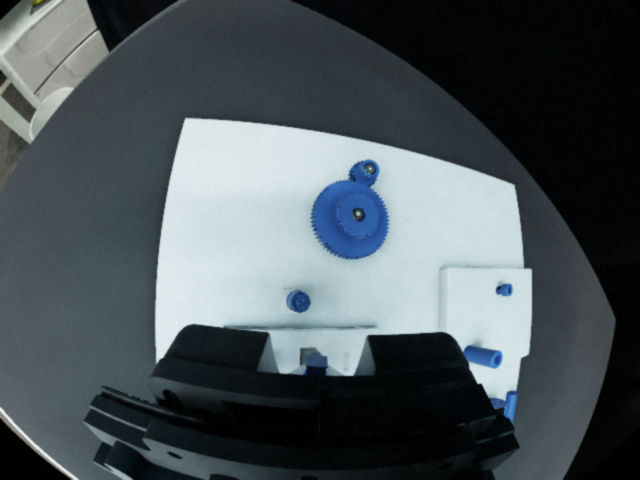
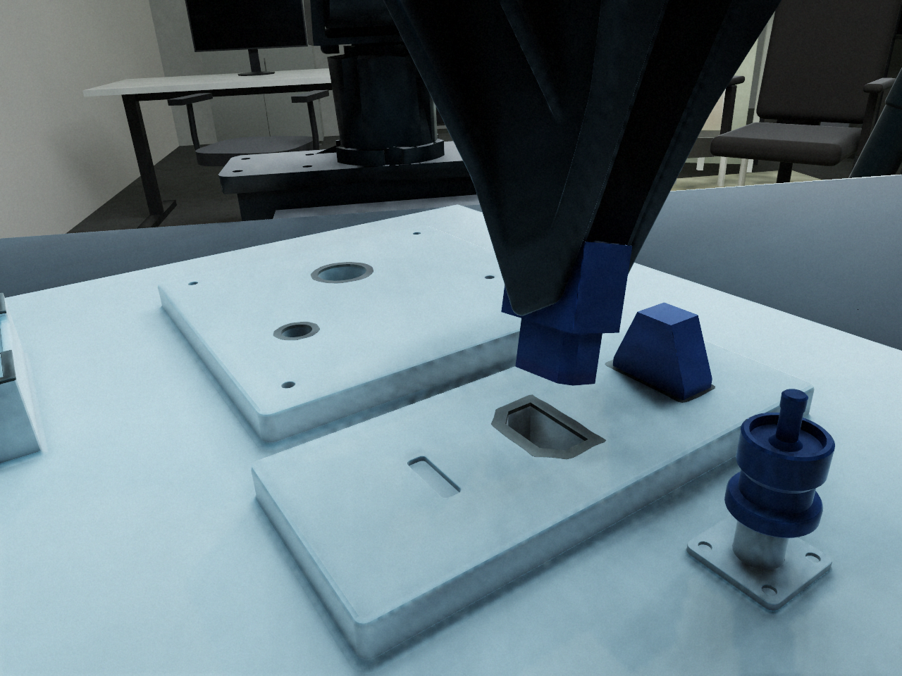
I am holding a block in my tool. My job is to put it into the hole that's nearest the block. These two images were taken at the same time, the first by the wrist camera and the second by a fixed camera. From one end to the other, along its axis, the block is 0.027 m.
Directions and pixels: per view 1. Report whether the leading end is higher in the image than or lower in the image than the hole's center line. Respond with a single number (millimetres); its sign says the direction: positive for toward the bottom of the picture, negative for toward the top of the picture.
-4
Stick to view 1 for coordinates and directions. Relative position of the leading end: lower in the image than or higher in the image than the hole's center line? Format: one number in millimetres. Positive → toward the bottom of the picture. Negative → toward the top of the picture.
-4
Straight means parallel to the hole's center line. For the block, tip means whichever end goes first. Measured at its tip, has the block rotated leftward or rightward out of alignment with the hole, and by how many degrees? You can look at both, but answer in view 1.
Rightward, 15.2°
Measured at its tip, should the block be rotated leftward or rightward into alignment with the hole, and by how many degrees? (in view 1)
Leftward, 15.2°
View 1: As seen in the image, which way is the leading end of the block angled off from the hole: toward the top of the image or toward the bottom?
top
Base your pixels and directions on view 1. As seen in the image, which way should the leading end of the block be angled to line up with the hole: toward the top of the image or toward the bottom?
bottom
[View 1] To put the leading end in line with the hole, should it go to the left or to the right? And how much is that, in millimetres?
left, 1 mm
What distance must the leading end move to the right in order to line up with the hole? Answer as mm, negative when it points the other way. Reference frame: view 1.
-1
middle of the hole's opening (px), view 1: [310, 363]
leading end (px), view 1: [316, 364]
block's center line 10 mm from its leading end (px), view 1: [316, 370]
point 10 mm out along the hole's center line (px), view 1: [313, 367]
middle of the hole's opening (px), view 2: [540, 427]
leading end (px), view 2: [550, 373]
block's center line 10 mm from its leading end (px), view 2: [557, 324]
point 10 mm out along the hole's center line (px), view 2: [541, 386]
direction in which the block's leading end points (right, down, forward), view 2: [-0.11, 0.98, 0.19]
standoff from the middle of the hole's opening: 15 mm
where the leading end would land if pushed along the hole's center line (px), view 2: [549, 436]
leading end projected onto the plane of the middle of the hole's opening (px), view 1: [311, 358]
